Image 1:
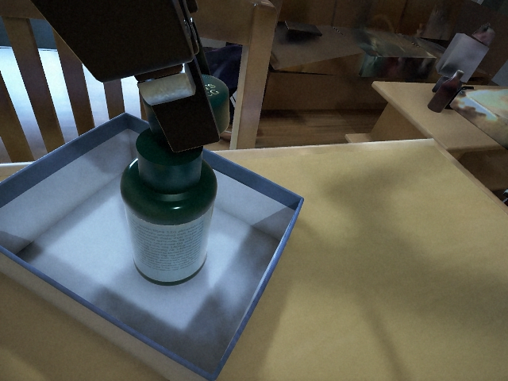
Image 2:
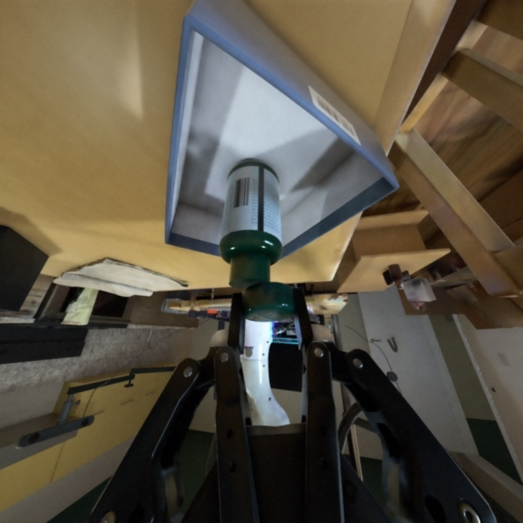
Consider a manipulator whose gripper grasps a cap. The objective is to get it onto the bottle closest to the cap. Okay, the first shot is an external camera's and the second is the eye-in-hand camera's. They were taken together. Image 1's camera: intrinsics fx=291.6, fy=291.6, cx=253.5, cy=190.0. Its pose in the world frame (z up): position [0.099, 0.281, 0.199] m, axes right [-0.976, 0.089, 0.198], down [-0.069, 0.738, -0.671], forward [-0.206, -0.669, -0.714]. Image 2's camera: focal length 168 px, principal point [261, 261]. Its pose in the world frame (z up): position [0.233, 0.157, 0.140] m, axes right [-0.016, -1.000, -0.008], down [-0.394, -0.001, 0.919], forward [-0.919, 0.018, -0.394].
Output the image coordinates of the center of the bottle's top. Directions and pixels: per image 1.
[170, 143]
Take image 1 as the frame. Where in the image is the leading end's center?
[190, 122]
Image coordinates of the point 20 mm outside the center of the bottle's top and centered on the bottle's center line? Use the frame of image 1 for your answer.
[170, 107]
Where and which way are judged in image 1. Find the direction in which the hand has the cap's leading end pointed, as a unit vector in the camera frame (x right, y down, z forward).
[-0.01, 0.72, 0.70]
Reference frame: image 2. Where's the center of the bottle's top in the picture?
[249, 284]
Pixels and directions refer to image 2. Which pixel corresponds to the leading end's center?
[267, 292]
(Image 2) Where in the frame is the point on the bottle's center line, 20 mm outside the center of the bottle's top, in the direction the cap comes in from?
[248, 312]
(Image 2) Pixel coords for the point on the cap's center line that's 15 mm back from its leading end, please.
[269, 311]
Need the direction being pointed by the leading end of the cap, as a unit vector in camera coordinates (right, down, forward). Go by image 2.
[-0.05, -0.83, 0.55]
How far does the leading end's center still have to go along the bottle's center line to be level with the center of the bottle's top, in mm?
4.0 mm
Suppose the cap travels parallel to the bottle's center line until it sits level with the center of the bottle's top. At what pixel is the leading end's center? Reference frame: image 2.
[267, 287]
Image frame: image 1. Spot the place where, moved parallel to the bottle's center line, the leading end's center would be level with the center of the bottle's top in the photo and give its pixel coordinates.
[190, 129]
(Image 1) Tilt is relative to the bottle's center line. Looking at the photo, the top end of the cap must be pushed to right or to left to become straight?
right
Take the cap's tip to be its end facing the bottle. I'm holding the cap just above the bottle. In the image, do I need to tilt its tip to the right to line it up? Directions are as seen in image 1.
No
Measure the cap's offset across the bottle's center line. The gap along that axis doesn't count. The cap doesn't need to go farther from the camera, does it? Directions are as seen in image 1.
No, it doesn't.
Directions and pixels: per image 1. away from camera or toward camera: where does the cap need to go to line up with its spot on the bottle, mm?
toward camera, 12.9 mm
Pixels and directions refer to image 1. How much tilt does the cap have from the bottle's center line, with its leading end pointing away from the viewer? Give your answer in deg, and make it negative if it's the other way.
-4
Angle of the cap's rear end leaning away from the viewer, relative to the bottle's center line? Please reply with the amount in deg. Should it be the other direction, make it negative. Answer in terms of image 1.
4
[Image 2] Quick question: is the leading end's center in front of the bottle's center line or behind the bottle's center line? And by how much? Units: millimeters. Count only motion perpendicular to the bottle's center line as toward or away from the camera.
behind, 8.1 mm
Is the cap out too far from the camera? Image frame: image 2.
Yes
